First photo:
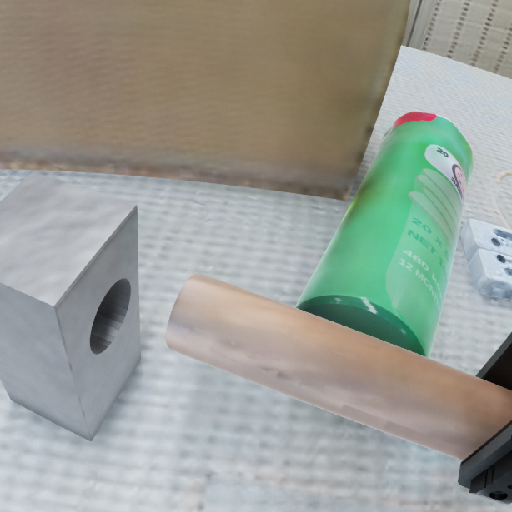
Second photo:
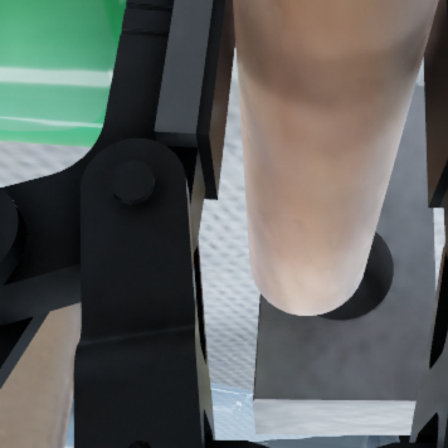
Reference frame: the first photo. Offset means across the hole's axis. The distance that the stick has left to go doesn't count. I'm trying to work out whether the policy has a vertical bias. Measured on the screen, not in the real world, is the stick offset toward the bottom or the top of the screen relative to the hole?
Top
